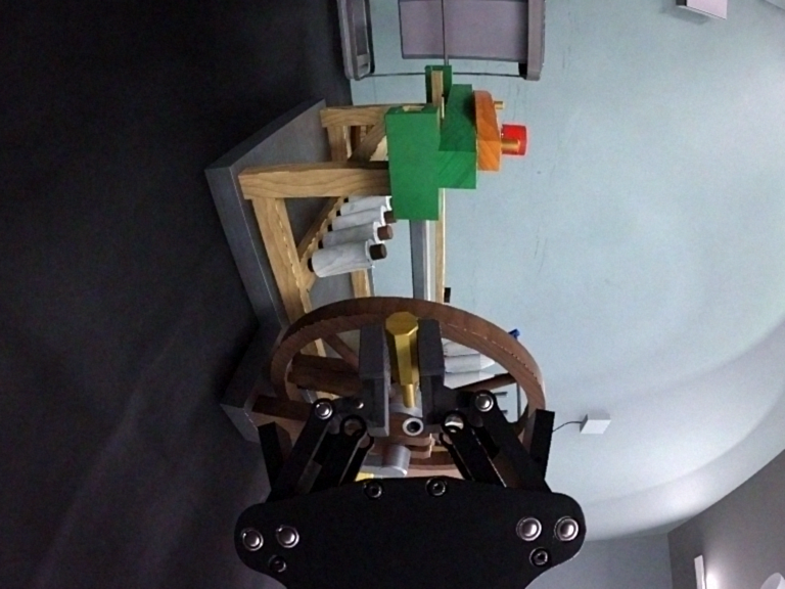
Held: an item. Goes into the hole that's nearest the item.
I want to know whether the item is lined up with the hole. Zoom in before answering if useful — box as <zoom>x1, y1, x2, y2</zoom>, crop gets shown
<zoom>340, 360, 450, 470</zoom>
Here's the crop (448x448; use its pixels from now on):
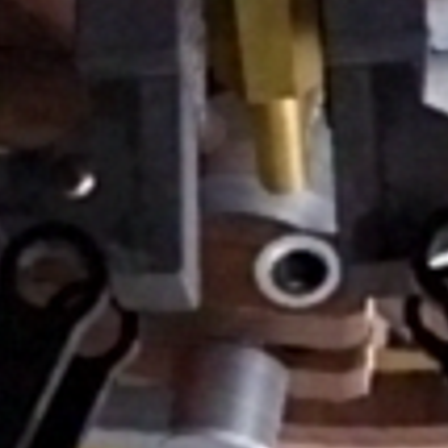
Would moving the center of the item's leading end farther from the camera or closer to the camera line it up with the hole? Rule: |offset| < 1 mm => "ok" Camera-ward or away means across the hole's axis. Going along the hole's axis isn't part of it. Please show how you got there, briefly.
Leading end at (284, 179), hole at (297, 270)
Gap along the axis ≈ 22.3 mm
Pushed straight in, it lands at (297, 289)
Its miss has a component of 18.5 px closer to the camera
Scale that way ≈ 7.81 px/mm
Offset = 18.5 / 7.81 = 2.4 mm
Answer: Farther
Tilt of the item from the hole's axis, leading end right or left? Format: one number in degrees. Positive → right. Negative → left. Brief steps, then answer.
Leading end at (284, 179)
20 mm back along its center line: (271, 57)
If it were straight, that would be at (268, 55)
The difference has a component of 2.4 px right
At about 11.54 px/mm, that's 2.4 / 11.54 = 0.2 mm
Its tail end leans asin(0.2 / 20) = 1° that way, so its leading end points left
Answer: -1
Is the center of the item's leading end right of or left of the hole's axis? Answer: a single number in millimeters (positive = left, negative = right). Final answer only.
+0.3
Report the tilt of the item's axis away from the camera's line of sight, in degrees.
33
